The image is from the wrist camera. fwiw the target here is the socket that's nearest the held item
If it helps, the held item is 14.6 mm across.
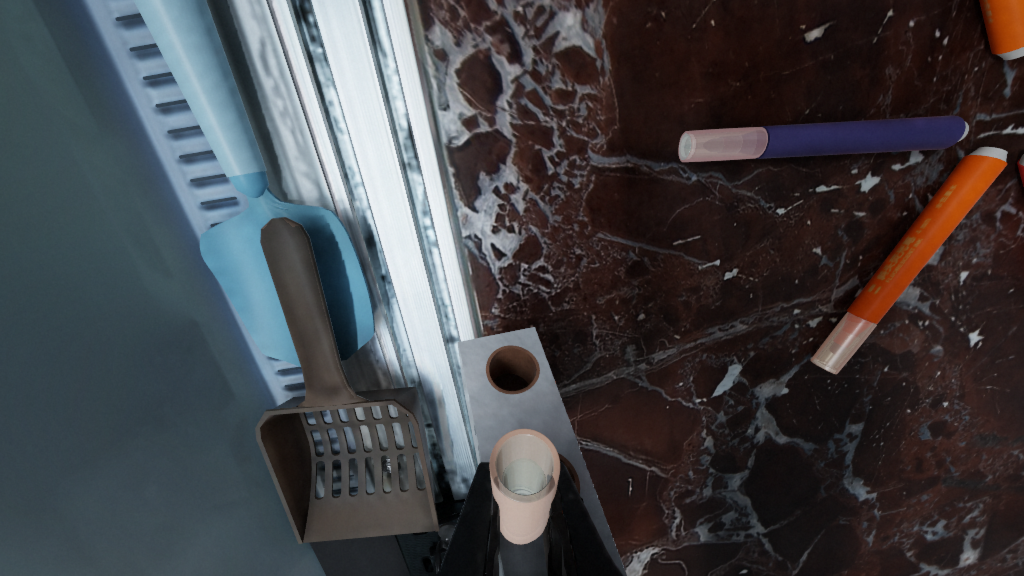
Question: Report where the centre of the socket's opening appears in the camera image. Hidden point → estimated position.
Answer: [546, 484]
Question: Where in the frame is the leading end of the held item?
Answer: [522, 513]
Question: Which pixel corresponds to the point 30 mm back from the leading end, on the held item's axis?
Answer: [524, 473]
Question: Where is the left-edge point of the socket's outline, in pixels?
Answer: [517, 483]
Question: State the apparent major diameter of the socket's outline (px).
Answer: 66 px
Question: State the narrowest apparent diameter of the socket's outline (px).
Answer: 57 px
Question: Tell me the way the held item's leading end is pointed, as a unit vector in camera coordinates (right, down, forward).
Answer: [0.01, 0.72, 0.69]
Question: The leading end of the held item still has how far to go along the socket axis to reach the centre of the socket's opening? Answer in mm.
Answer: Can't tell exactly when looking along the axis: roughly 0 to 12 mm. A look from the side would settle it.
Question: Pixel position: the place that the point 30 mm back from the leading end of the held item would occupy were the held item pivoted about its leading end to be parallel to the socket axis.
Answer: [531, 487]
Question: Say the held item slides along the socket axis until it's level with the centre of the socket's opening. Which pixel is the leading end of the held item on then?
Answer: [519, 518]
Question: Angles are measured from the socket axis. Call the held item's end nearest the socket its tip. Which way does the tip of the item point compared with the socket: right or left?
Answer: Right
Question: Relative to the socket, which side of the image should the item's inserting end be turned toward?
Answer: Left
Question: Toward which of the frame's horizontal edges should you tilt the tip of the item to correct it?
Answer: Toward the top edge
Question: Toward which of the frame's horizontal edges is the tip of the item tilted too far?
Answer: Toward the bottom edge
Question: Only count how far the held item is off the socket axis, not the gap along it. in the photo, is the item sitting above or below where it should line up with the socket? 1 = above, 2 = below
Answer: 2
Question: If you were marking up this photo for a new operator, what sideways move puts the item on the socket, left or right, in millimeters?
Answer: Right, 8 mm
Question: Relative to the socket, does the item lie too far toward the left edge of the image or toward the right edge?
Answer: It lies too far toward the left edge.
